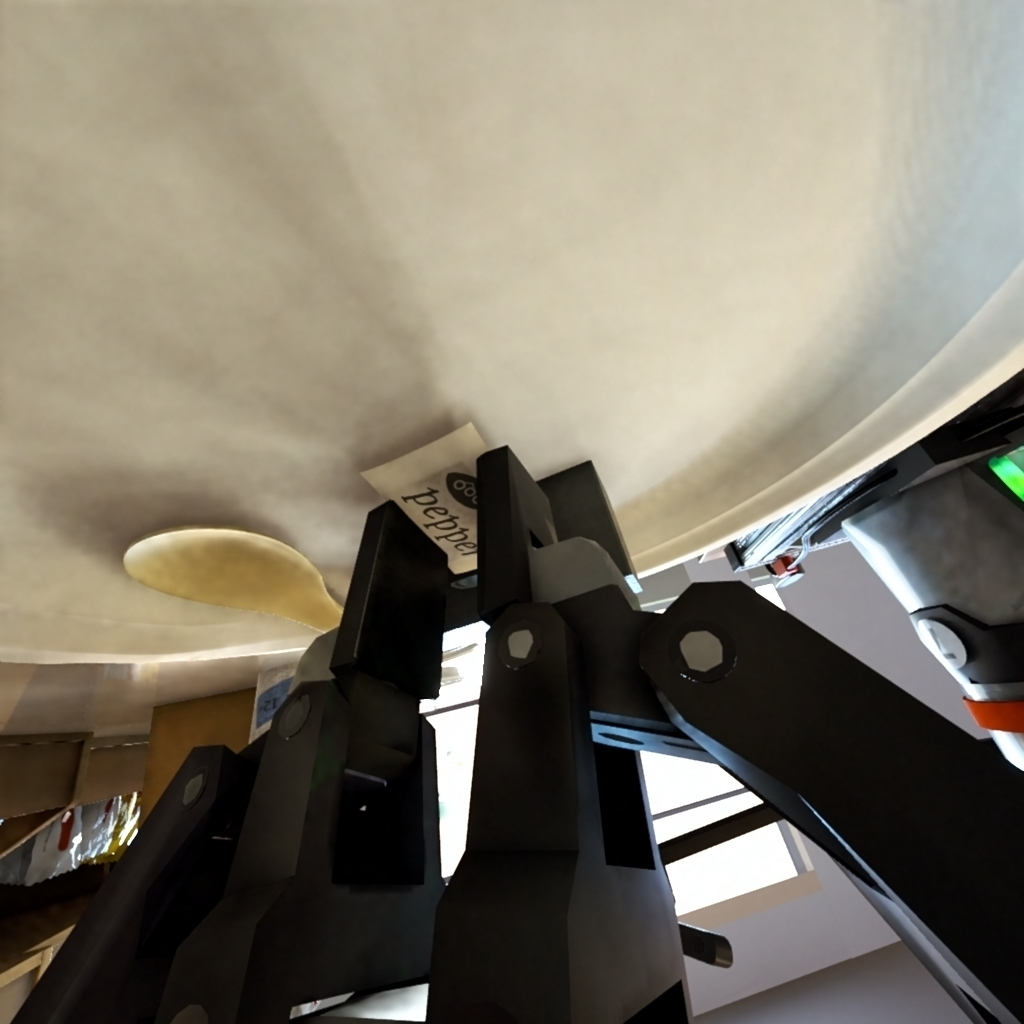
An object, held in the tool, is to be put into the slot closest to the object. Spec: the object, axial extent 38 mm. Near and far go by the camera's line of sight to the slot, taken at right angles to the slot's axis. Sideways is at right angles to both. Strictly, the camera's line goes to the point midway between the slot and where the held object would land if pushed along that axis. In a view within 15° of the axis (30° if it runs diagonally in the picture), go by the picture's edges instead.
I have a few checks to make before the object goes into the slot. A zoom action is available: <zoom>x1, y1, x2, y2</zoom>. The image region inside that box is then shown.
<zoom>360, 390, 640, 670</zoom>
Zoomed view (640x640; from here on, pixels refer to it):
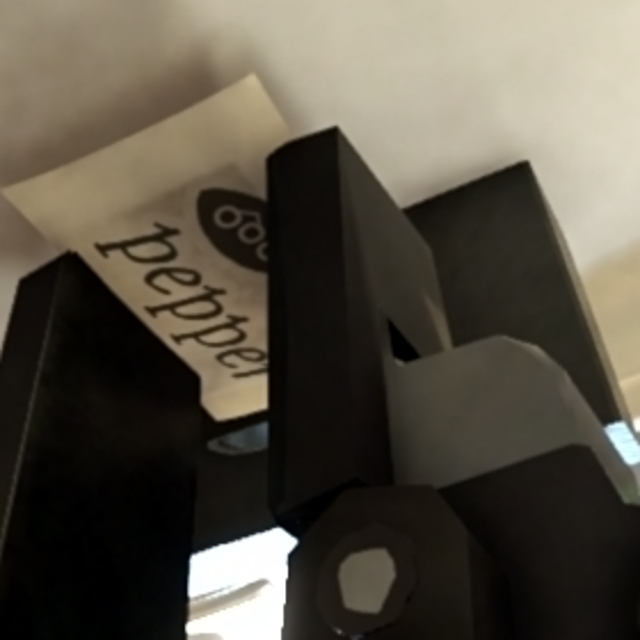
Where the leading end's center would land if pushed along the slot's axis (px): (345, 402)
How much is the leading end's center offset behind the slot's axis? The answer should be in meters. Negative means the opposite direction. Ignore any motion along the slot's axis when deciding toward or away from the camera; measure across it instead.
-0.0026
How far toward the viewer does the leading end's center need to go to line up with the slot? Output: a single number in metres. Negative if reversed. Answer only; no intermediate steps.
-0.0026
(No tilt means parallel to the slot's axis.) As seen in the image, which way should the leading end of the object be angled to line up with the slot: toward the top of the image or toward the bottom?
top
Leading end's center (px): (318, 388)
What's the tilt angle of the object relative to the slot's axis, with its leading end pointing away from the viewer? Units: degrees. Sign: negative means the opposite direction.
-16.6
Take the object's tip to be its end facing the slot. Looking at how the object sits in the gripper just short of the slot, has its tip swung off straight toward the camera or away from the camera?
Its tip has swung 16.6° toward the camera.
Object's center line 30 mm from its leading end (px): (170, 202)
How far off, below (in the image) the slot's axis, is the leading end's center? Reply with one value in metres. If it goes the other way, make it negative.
-0.0032
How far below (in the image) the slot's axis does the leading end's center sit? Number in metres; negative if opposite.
-0.0032
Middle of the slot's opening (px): (316, 417)
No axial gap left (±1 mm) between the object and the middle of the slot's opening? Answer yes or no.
No
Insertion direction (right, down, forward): [0.37, 0.32, 0.87]
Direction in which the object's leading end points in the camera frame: [0.44, 0.64, 0.63]
